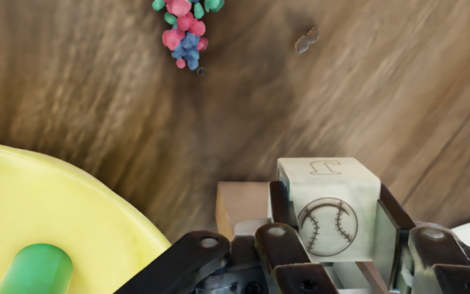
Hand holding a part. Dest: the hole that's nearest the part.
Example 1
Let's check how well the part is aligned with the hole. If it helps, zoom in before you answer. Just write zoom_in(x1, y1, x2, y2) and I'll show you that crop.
zoom_in(200, 74, 420, 294)
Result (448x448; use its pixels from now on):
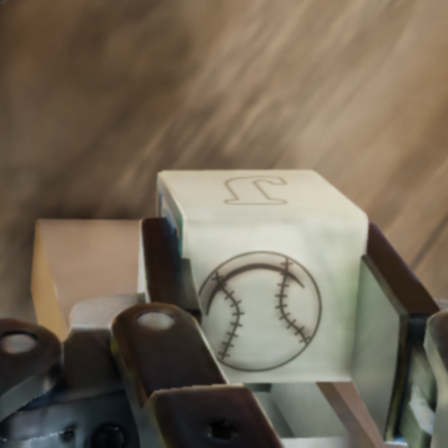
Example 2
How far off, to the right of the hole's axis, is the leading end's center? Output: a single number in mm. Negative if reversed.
2.2
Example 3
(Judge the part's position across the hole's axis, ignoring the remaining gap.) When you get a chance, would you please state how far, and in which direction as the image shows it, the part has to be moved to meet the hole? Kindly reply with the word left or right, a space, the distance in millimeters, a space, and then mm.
left 2.2 mm
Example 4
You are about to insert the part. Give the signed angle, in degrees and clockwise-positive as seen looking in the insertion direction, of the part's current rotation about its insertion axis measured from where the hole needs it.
+6°
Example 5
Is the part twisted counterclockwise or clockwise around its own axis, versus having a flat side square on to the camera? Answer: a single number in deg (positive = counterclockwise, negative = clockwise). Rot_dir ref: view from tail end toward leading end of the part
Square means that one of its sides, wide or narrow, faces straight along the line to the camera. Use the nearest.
14
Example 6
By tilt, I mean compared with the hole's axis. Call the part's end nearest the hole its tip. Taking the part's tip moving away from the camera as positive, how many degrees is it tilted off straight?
-6°
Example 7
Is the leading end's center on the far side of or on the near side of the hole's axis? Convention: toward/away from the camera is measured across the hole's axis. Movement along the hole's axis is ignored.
Far side
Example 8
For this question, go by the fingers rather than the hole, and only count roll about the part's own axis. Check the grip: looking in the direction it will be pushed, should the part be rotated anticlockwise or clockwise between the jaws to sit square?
It should be rotated clockwise between the jaws.
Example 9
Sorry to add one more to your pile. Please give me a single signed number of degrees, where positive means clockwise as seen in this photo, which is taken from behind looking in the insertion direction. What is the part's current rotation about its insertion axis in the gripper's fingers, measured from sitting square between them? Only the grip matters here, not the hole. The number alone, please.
-3
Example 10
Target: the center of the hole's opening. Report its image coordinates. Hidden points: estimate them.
(227, 380)
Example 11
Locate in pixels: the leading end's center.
(246, 347)
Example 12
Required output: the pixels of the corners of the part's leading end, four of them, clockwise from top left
(152, 314), (304, 312), (356, 385), (176, 388)
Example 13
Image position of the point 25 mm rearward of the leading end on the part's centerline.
(253, 216)
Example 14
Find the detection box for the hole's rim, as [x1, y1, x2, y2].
[121, 330, 351, 442]
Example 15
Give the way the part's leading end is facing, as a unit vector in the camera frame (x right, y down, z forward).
[-0.01, 0.97, 0.23]
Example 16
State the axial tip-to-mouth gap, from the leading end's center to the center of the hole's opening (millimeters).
5.1 mm
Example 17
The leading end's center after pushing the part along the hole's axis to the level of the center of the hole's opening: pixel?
(242, 370)
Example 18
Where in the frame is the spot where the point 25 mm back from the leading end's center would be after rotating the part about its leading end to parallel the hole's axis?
(267, 223)
